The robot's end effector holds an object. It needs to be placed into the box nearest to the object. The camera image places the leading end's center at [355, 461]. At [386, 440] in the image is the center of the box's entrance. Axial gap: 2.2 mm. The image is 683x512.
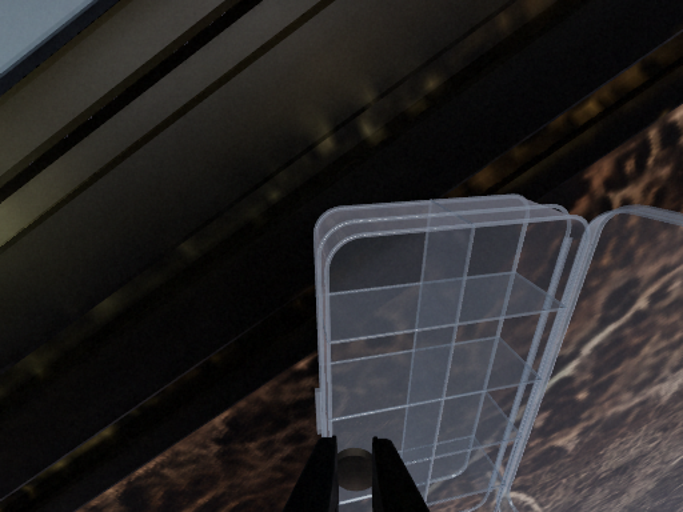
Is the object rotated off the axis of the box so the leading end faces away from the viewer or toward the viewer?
Away

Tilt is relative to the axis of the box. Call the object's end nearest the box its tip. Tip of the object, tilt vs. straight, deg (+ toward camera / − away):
-12.4°

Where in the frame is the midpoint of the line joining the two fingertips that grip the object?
[354, 455]

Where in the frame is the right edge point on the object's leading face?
[376, 458]

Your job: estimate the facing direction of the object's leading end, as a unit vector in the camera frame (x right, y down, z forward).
[0.05, -0.29, 0.96]

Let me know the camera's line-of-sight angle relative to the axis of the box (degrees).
56.8

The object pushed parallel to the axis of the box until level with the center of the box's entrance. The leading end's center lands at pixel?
[353, 454]
